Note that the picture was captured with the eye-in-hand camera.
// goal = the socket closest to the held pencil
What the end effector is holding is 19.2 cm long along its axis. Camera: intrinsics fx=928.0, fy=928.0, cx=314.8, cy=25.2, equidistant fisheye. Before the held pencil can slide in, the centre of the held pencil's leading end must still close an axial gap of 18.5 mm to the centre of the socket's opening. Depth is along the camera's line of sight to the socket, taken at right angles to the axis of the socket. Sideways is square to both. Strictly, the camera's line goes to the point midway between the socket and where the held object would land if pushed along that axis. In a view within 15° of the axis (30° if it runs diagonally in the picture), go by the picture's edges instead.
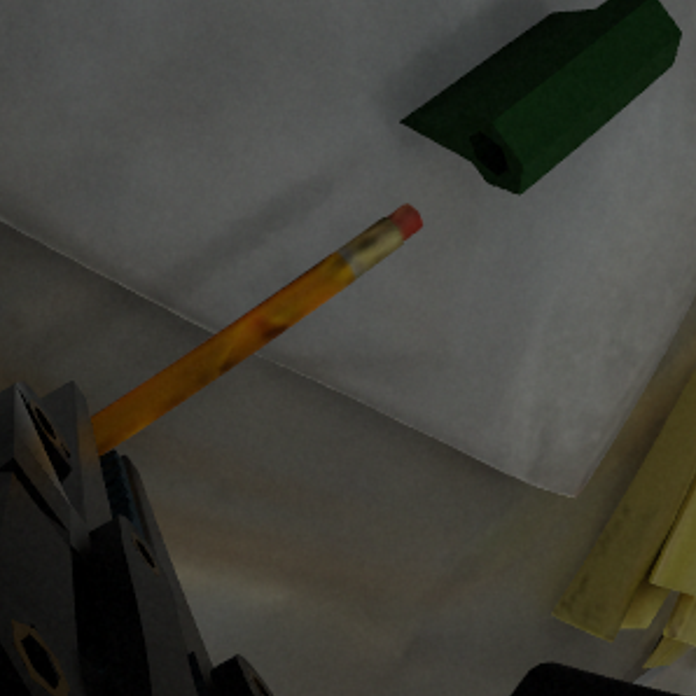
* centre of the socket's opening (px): (489, 154)
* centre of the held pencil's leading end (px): (415, 213)
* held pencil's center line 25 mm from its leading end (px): (319, 284)
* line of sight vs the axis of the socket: 64°
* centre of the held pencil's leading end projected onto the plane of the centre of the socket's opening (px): (480, 163)
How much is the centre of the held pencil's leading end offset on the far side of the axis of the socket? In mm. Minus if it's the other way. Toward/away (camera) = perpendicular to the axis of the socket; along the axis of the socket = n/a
+6.1
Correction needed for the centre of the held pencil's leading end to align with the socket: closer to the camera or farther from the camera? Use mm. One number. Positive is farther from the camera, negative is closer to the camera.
-6.1
